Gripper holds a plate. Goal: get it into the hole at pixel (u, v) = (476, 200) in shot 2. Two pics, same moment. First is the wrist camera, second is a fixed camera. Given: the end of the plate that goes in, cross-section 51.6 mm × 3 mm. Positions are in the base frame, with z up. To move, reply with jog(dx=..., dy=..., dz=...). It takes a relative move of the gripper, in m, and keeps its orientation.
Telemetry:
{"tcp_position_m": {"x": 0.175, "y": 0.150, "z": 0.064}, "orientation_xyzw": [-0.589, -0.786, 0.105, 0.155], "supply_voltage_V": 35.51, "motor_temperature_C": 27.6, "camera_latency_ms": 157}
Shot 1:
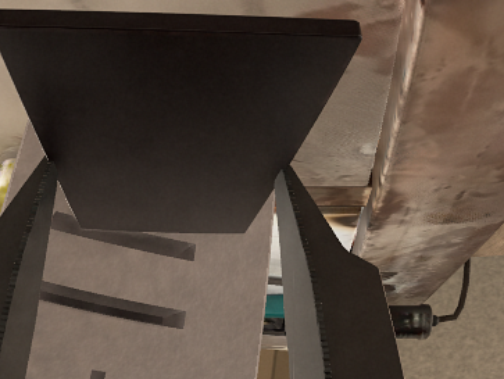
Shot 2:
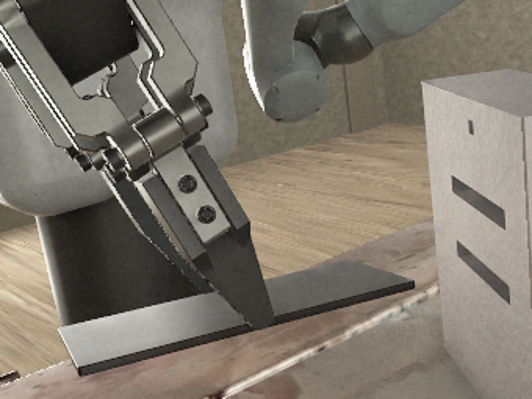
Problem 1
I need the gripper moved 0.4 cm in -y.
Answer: jog(dx=0.000, dy=-0.004, dz=0.000)
